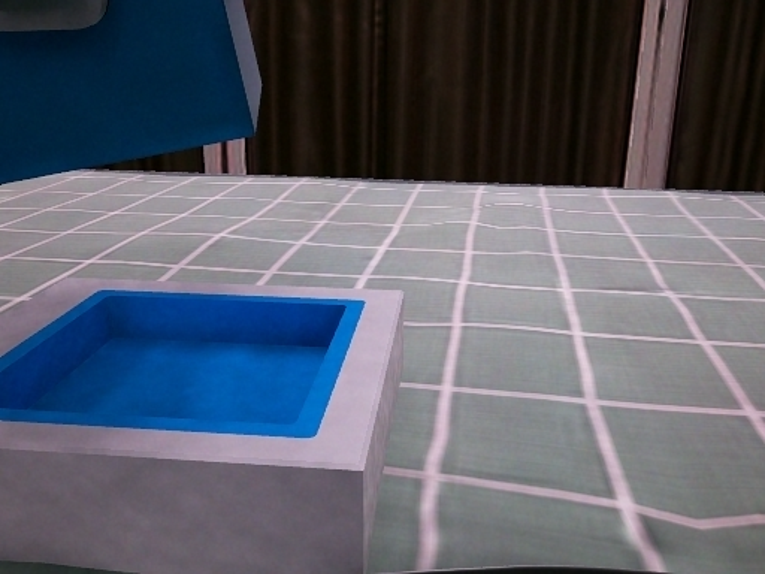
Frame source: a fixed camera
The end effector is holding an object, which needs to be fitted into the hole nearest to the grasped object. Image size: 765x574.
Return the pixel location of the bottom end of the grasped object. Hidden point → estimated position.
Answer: [130, 131]

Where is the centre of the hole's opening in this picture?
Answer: [182, 347]

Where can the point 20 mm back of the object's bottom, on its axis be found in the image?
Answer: [103, 46]

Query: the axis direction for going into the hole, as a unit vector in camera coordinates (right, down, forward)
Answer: [-0.01, 0.95, 0.31]

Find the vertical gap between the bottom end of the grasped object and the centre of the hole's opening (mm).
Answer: 43.9 mm

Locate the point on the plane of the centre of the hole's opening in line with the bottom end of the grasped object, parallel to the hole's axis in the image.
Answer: [146, 302]

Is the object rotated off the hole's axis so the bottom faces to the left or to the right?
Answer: right

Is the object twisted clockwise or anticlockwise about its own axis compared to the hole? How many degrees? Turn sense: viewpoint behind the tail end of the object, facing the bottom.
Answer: anticlockwise, 12 degrees

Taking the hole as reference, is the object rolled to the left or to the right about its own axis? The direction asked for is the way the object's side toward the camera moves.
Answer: right

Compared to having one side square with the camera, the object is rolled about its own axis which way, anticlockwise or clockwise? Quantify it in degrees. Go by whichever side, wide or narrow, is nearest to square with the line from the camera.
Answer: clockwise, 13 degrees

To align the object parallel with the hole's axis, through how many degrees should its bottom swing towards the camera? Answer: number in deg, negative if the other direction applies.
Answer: 4

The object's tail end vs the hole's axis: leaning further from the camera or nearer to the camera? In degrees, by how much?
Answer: nearer, 4 degrees

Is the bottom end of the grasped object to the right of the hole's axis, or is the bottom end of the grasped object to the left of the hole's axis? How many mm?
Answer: left, 7.4 mm

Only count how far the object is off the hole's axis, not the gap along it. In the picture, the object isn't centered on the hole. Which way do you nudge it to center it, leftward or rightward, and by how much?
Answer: Rightward, 7.4 mm

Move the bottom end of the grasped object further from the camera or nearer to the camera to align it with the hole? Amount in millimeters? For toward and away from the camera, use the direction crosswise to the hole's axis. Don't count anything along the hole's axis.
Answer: nearer, 33.4 mm
